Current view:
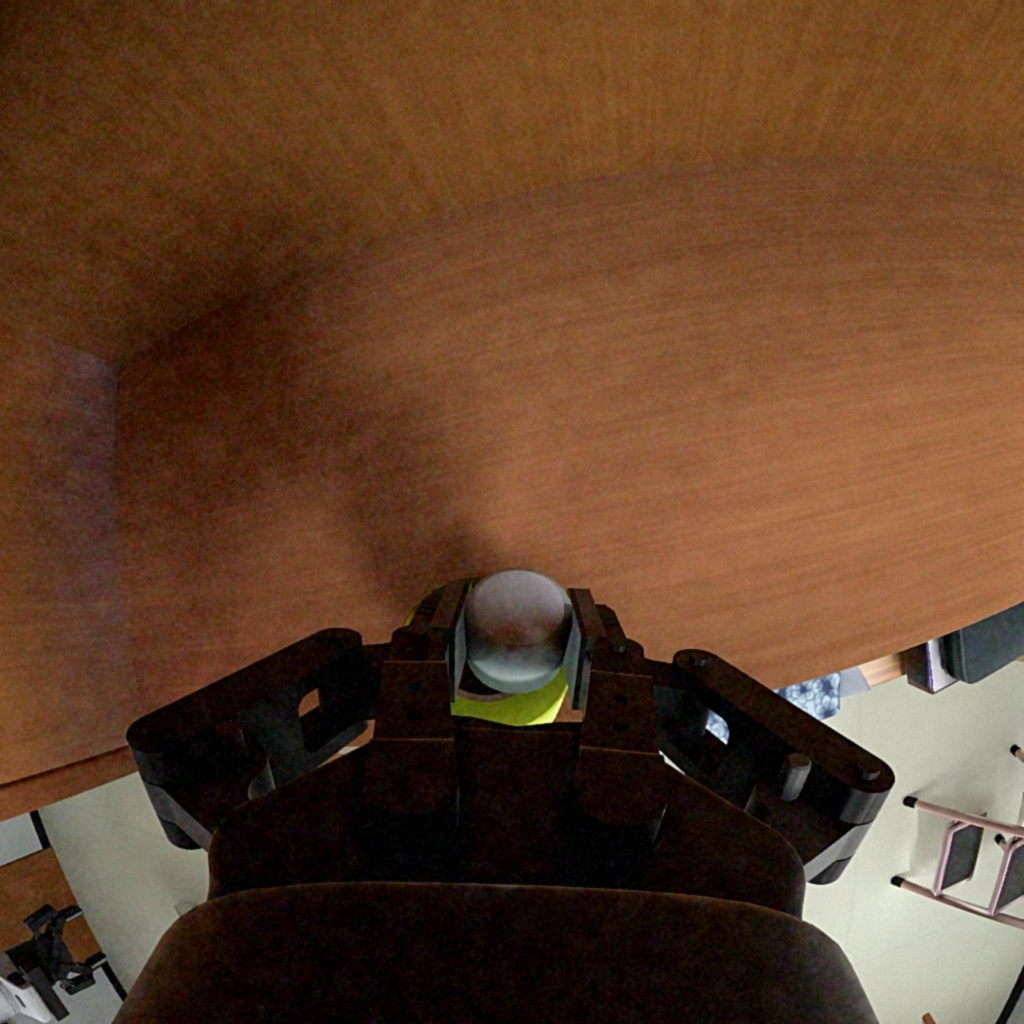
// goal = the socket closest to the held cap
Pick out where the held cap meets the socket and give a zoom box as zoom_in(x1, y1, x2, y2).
zoom_in(400, 510, 640, 750)
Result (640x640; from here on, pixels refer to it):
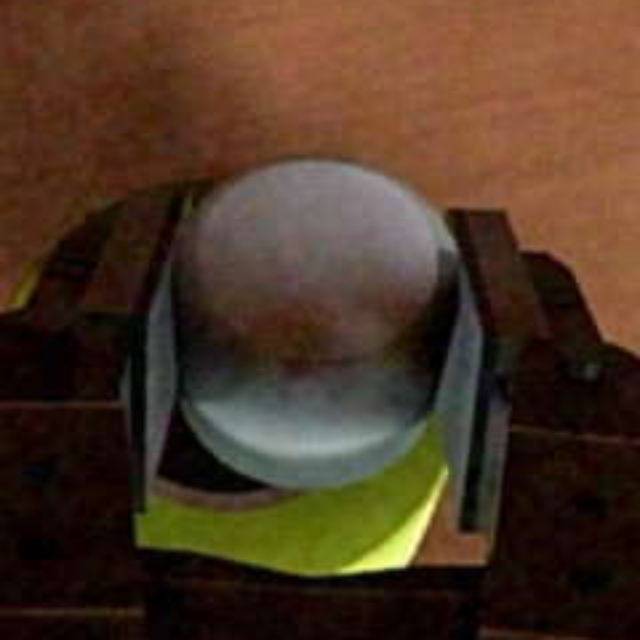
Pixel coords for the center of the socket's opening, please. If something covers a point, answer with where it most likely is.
(227, 371)
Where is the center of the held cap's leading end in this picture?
(307, 371)
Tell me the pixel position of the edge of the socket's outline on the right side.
(358, 378)
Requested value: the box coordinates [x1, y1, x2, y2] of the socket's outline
[96, 258, 358, 493]
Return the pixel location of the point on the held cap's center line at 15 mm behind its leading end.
(313, 302)
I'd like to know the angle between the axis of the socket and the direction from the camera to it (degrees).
25°
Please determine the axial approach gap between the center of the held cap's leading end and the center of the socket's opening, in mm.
4 mm
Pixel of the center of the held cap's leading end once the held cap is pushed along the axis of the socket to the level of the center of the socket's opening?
(305, 384)
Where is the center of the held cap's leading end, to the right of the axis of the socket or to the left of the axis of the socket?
Right
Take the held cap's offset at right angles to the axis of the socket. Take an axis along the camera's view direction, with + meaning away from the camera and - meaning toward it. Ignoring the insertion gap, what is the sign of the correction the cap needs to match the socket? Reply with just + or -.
+
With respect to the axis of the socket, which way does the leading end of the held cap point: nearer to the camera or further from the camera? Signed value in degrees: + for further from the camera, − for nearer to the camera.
-5
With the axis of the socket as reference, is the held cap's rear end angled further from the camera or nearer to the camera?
Further
